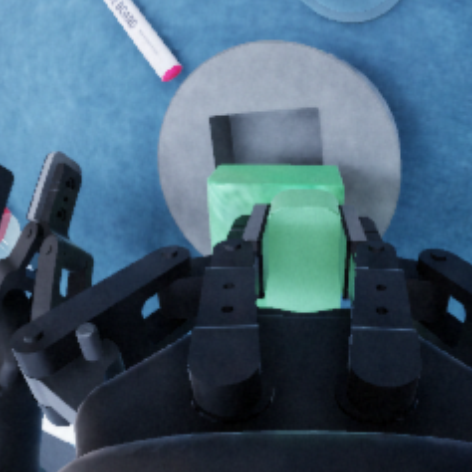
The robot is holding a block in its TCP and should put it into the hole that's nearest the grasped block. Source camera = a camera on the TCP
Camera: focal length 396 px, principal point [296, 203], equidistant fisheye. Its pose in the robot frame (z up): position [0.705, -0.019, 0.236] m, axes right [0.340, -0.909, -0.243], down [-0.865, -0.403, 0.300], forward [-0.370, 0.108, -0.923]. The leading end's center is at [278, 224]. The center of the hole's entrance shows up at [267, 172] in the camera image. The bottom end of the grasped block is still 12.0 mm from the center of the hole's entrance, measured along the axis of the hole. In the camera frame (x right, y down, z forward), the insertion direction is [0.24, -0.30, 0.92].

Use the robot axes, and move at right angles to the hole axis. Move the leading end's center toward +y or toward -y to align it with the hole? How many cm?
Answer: +y, 1.72 cm
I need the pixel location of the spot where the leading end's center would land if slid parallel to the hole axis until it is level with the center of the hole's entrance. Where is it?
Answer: [284, 217]
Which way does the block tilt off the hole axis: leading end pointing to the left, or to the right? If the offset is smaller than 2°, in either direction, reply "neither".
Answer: Left
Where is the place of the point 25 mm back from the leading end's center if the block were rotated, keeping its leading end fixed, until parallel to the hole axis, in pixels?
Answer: [263, 243]
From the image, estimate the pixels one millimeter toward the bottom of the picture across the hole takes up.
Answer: 1.8
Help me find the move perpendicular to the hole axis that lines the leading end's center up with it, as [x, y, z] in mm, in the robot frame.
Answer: [19.6, 17.2, 0.0]
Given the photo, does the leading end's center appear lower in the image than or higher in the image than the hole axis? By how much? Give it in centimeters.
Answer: Lower, 2.44 cm
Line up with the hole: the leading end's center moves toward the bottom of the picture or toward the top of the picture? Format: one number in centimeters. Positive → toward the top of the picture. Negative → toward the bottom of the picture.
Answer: +2.44
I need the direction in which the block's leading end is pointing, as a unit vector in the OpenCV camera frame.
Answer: [0.02, -0.31, 0.95]
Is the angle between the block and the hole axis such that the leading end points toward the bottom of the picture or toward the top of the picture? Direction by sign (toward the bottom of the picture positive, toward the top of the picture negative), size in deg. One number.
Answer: 0
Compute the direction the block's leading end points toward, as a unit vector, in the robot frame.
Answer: [-0.07, 0.21, -0.98]
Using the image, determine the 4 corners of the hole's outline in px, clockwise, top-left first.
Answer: [208, 116], [319, 106], [328, 231], [224, 230]
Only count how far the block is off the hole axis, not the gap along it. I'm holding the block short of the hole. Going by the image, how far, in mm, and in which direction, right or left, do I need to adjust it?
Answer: 9.2 mm, left
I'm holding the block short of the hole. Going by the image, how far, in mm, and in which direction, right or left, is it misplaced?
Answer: 9.2 mm, right
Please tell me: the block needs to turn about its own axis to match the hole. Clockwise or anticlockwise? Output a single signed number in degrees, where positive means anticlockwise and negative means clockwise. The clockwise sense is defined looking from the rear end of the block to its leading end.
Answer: +6
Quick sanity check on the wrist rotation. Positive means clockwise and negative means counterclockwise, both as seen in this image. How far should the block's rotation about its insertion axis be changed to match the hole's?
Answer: -6°
